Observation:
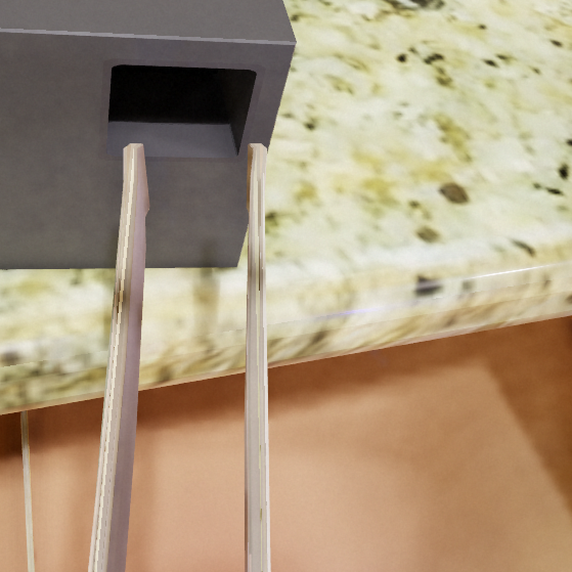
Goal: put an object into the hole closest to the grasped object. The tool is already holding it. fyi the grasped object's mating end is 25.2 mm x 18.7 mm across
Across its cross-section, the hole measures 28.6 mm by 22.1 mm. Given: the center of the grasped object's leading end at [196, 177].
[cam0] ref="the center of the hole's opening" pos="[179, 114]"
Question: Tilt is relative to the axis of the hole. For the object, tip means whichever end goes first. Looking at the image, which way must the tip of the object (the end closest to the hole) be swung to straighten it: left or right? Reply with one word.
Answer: left

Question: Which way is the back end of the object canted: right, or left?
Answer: It's canted left.

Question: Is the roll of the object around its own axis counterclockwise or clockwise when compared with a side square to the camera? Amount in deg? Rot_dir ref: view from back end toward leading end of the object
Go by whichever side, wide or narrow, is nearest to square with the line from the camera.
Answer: 3° counterclockwise

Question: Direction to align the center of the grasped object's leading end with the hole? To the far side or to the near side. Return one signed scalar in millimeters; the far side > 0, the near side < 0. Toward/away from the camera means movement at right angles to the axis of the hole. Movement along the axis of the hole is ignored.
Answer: +4.1

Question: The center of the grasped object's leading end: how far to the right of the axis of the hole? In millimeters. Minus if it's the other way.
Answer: +1.0

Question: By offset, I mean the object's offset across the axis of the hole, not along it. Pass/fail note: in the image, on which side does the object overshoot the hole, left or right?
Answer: Right

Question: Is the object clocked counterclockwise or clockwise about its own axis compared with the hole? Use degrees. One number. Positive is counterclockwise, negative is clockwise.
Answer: +10
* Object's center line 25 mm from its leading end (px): [192, 282]
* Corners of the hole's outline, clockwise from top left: [111, 64], [257, 69], [237, 158], [105, 155]
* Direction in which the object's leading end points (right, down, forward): [0.02, -0.85, 0.52]
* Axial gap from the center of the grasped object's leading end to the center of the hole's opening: 23.0 mm
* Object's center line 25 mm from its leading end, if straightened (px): [217, 279]
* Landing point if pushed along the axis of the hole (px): [180, 97]
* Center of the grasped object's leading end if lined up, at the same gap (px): [194, 194]
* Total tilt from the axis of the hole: 10°
